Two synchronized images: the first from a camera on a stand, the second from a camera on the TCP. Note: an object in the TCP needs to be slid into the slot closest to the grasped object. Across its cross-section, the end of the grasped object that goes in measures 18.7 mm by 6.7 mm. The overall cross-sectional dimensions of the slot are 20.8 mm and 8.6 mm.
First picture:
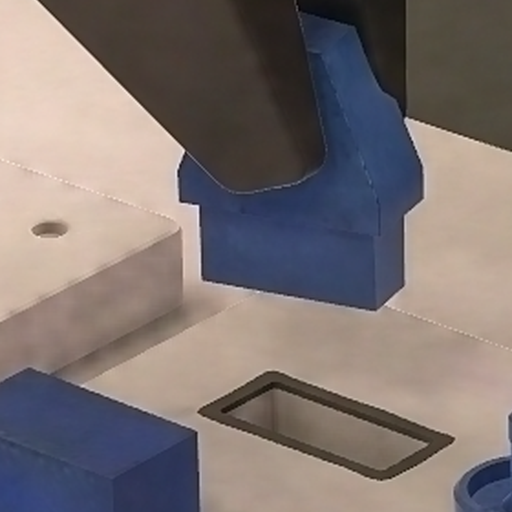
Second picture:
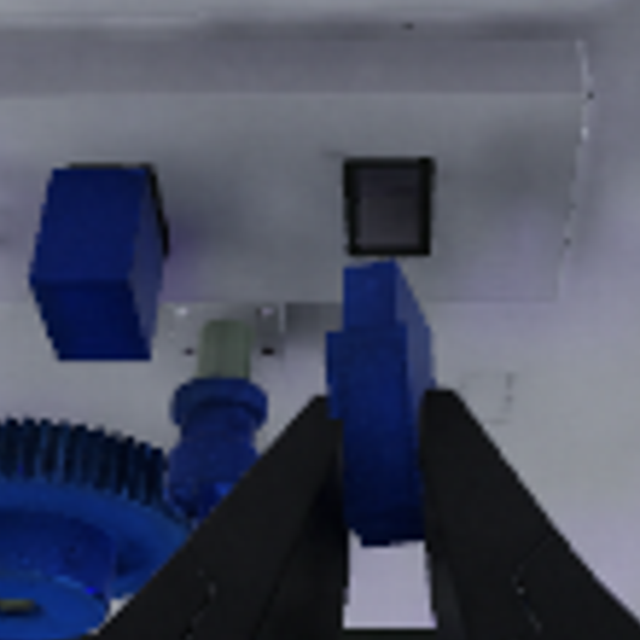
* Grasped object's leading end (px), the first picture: (303, 283)
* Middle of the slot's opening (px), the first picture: (327, 425)
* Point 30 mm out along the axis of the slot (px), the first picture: (322, 142)
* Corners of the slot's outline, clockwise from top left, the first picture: (216, 411), (274, 380), (438, 440), (381, 472)
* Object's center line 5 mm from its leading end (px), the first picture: (301, 235)
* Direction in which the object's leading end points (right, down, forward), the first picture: [0.02, 0.90, 0.43]
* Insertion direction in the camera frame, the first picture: [0.02, 0.90, 0.44]
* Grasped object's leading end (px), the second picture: (389, 301)
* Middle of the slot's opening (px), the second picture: (388, 210)
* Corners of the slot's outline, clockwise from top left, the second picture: (354, 166), (422, 166), (420, 252), (358, 252)
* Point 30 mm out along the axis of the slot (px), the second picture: (388, 441)
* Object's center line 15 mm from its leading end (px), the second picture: (390, 423)
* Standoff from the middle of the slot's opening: 14.3 mm
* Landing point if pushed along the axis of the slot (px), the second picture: (389, 198)
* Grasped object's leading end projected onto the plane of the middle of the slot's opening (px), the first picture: (305, 416)

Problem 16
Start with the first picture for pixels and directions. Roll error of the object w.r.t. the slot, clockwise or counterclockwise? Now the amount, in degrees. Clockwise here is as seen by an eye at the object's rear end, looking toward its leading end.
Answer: Counterclockwise, 15°

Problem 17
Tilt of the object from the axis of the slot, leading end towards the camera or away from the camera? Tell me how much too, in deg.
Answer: Towards, 1°

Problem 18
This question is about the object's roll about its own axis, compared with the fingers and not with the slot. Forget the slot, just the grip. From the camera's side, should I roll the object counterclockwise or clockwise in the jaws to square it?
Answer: clockwise

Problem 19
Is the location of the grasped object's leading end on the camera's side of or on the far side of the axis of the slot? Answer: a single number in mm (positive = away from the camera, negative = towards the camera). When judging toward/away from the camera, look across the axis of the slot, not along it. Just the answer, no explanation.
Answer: 2.0

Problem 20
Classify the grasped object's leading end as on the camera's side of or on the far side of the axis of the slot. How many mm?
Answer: Far side, 2.0 mm

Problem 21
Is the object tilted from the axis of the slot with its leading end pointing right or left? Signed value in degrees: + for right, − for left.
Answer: 0

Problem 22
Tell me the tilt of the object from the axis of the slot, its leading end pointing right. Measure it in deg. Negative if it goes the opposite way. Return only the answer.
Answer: 0

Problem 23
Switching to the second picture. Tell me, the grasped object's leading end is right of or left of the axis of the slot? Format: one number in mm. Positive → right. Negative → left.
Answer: 0.1

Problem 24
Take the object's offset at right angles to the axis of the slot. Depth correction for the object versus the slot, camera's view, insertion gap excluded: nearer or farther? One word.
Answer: farther

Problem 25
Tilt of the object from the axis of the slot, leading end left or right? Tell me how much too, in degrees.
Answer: 0°
